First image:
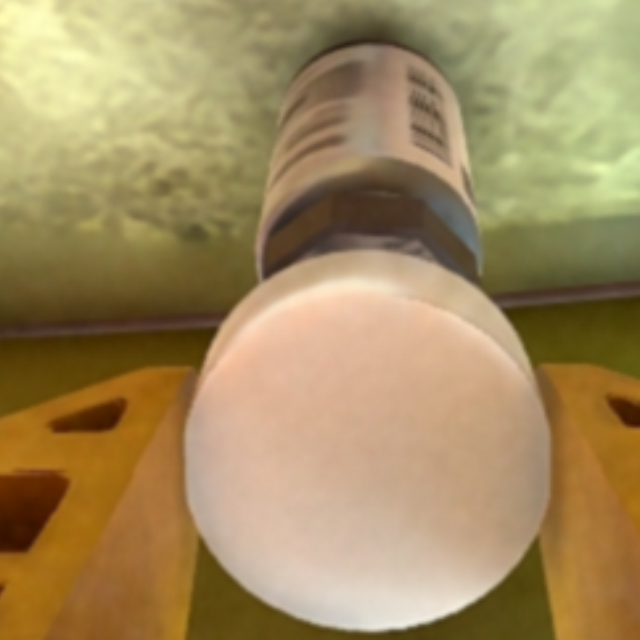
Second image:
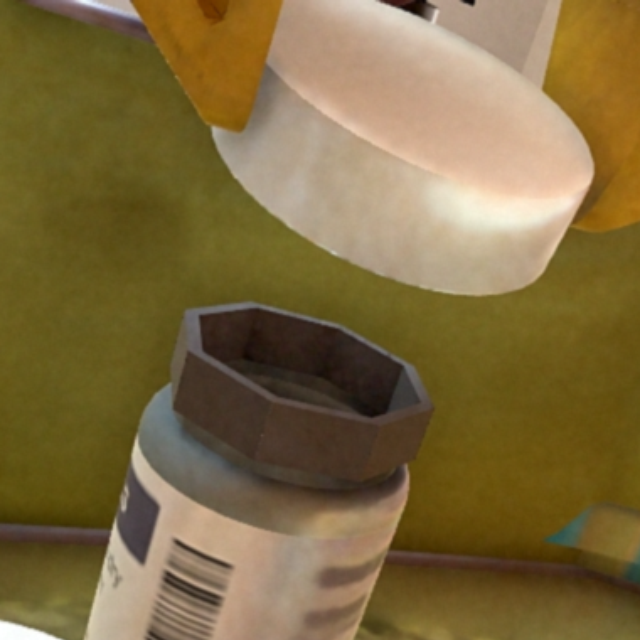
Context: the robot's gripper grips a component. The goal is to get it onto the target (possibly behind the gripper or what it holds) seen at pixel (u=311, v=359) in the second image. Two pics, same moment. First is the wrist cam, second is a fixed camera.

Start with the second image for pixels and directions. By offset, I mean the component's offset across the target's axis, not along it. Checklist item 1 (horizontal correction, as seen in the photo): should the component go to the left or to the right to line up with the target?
Left

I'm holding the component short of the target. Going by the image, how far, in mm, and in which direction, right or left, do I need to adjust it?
1.8 mm, left

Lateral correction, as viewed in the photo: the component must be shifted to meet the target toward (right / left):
Left

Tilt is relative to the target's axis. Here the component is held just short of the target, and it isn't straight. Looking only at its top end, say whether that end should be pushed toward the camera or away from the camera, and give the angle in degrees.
Away from the camera, 14°

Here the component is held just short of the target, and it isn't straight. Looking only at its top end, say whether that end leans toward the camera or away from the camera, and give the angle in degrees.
Toward the camera, 14°

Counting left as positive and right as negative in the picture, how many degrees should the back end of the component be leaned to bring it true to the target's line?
4°

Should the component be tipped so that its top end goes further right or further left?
left

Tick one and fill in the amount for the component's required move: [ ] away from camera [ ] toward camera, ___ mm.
Away from camera, 5.4 mm

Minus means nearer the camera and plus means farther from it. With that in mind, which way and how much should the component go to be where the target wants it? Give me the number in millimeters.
+5.4 mm

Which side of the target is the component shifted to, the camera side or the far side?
The camera side, 5.4 mm.
